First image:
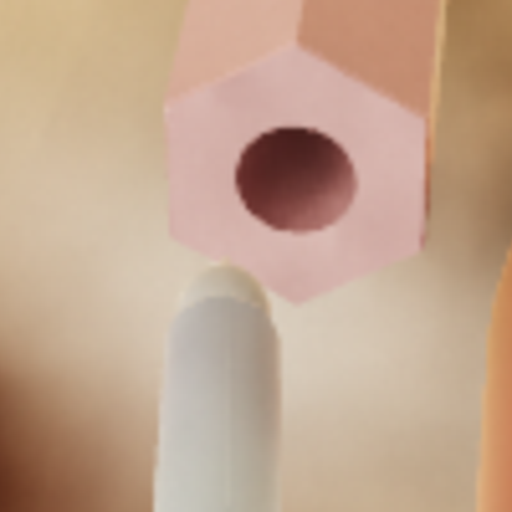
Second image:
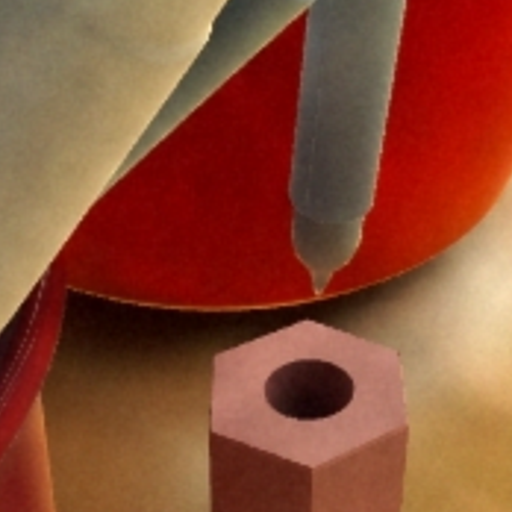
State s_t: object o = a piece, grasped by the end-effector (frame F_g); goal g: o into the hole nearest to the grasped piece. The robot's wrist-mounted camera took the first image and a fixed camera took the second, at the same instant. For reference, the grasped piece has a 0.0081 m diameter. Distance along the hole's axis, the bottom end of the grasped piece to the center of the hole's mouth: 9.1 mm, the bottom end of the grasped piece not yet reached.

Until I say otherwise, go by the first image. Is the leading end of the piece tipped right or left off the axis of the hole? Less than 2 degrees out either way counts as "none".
left
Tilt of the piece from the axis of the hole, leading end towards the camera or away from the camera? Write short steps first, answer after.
Leading end at (225,260)
30 mm back along its center line: (219,459)
If it were straight, that would be at (179,504)
The difference has a component of 47.4 px towards the camera
At about 12.17 px/mm, that's 47.4 / 12.17 = 3.9 mm
Its tail end leans asin(3.9 / 30) = 7° that way, so its leading end points away from the camera
Final answer: away
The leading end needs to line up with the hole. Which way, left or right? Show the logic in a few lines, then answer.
Leading end at (225,260), hole at (296,180)
Gap along the axis ≈ 9.1 mm
Pushed straight in, it lands at (237,197)
Its miss has a component of 55.1 px left
Scale that way ≈ 13.15 px/mm
Offset = 55.1 / 13.15 = 4.2 mm
Final answer: right
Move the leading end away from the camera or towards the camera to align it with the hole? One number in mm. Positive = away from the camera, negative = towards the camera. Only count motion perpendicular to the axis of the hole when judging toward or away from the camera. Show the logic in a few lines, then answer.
The first image: leading end at (225,260), hole at (296,180)
The second image: leading end at (318,293), hole at (309,388)
Let g be the gap along the axis, d the offset away from the first image's camera, and s the offset to the right in the first image
s ≈ -4.2 mm
In the first image it looks 6.6 mm out along the axis: 0.51 g + 0.86 d + 0.02 s = 6.6
In the second image it looks 9.9 mm out along the axis: 0.73 g + 0.41 d - 0.55 s = 9.9
Solving: g = 9.0 mm, d = 2.4 mm
Final answer: -2.4
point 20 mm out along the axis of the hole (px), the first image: (273,325)
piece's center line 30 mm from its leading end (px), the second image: (349,64)
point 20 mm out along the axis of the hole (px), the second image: (314,237)
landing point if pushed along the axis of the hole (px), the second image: (315,358)
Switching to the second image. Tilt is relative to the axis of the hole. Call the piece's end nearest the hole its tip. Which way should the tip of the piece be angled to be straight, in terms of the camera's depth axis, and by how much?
Toward the camera, 8°
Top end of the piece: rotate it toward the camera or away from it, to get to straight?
Away
